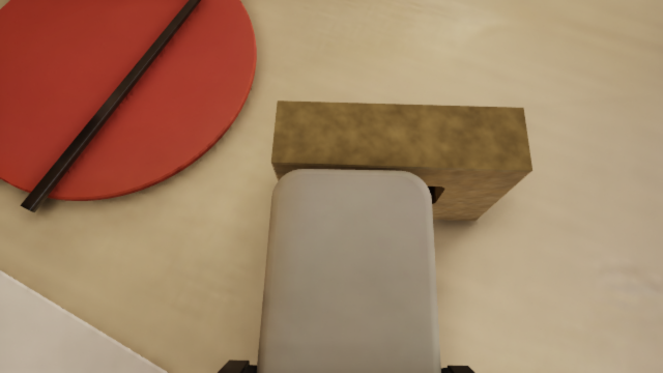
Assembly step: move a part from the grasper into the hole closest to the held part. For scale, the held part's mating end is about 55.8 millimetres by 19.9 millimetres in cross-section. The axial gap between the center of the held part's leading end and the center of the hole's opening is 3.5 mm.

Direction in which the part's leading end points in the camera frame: [0.03, -0.94, 0.35]
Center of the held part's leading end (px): [351, 177]
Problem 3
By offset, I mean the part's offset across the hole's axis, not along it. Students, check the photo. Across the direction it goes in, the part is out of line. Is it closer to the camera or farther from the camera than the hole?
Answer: Closer
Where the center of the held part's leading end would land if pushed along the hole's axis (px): [351, 169]
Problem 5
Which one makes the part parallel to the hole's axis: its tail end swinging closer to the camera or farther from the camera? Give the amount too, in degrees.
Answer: Closer, 1 degree
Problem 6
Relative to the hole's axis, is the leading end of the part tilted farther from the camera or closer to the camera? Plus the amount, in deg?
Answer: Closer, 1 degree
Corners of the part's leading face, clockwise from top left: [288, 166], [416, 168], [408, 187], [294, 185]
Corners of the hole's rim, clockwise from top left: [303, 182], [446, 186], [434, 204], [307, 200]
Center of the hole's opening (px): [372, 193]
